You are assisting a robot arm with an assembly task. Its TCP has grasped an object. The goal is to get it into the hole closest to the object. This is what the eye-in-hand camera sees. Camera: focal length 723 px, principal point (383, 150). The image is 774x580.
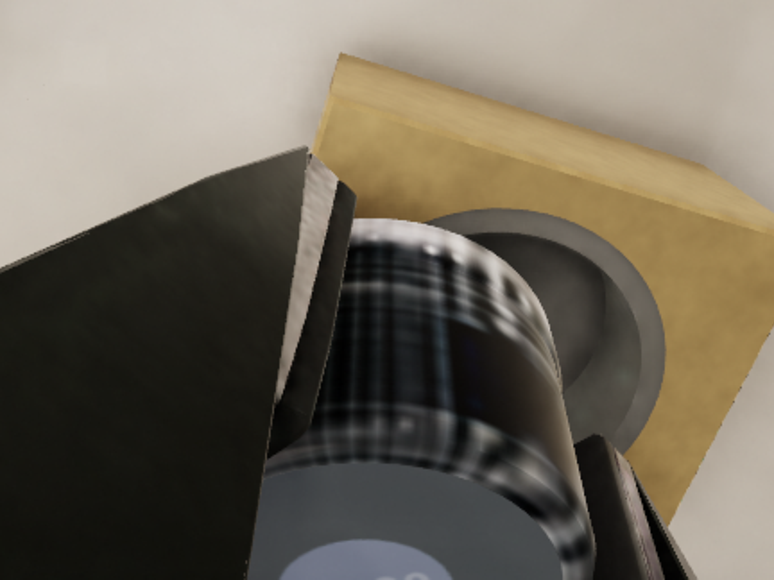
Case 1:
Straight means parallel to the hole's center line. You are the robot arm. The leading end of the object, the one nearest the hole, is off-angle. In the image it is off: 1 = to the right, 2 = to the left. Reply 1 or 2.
1
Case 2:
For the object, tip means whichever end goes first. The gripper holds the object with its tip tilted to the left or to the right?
The tip is tilted to the right.
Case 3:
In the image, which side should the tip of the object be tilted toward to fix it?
Left
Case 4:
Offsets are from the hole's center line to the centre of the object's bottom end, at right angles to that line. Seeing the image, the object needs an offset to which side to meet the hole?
The right
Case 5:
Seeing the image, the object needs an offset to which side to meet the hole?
The right
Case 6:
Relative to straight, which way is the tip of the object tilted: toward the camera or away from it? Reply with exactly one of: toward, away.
toward
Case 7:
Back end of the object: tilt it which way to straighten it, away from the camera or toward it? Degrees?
Toward the camera, 11°
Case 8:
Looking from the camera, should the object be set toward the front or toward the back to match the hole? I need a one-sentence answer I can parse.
It should be set toward the back.
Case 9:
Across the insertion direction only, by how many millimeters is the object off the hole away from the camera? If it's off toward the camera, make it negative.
-10.7 mm
